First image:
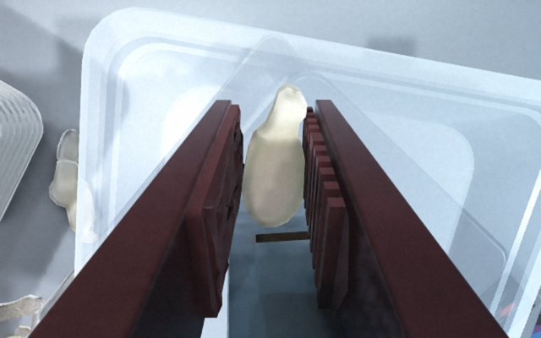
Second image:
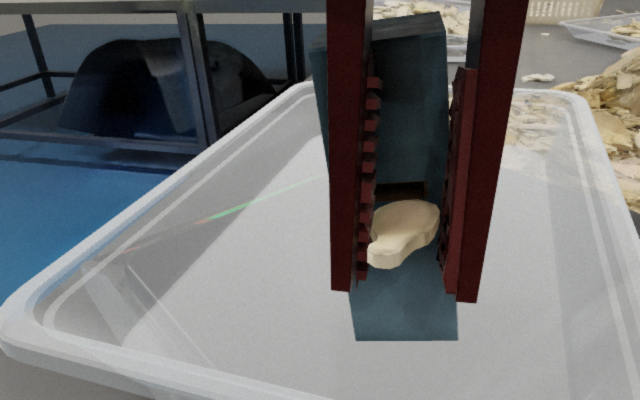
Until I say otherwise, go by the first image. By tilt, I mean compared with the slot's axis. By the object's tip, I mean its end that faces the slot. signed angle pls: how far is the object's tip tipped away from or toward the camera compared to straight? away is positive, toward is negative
+10°

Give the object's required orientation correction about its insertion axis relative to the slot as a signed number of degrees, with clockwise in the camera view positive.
2°

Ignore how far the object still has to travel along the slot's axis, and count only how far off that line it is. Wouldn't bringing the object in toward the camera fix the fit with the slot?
Yes

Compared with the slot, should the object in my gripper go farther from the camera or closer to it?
It should go closer to the camera.

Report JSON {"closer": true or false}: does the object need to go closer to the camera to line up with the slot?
{"closer": true}

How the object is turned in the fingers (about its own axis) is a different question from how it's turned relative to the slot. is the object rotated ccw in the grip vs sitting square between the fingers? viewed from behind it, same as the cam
yes

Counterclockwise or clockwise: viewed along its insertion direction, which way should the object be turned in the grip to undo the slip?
It should be turned clockwise in the grip.

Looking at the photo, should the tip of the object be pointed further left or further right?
It should be pointed further right.

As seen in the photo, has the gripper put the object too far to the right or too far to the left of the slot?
It has put it too far to the left.

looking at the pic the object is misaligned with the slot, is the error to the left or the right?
to the left
